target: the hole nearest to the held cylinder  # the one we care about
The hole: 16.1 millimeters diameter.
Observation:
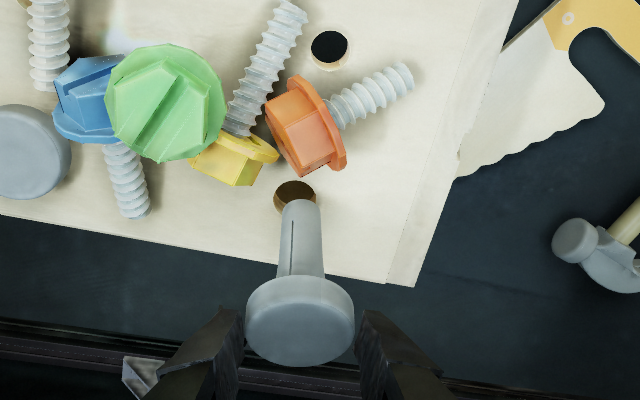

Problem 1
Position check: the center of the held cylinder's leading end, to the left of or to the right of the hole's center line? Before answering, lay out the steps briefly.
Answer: Leading end at (301, 213), hole at (294, 200)
Gap along the axis ≈ 7.7 mm
Pushed straight in, it lands at (301, 203)
Its miss has a component of 6.7 px to the right
Scale that way ≈ 2.65 px/mm
Offset = 6.7 / 2.65 = 2.5 mm
So: right
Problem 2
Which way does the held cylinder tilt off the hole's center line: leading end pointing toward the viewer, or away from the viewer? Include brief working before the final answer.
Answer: If it were straight, the held cylinder would be seen about 27° from end-on
It's seen about 41° from end-on
Its rear end leans 41 - 27 = 14° away from the viewer, so its leading end points toward the viewer
So: toward
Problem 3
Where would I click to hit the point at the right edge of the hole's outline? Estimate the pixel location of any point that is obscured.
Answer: (316, 200)
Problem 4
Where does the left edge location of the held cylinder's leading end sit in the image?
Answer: (282, 212)
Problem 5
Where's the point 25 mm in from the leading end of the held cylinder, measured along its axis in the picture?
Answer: (300, 262)
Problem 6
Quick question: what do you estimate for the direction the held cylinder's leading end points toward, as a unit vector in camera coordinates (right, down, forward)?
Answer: [-0.02, -0.64, 0.77]
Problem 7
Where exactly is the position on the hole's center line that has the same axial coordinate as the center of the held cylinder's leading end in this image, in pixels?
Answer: (294, 209)
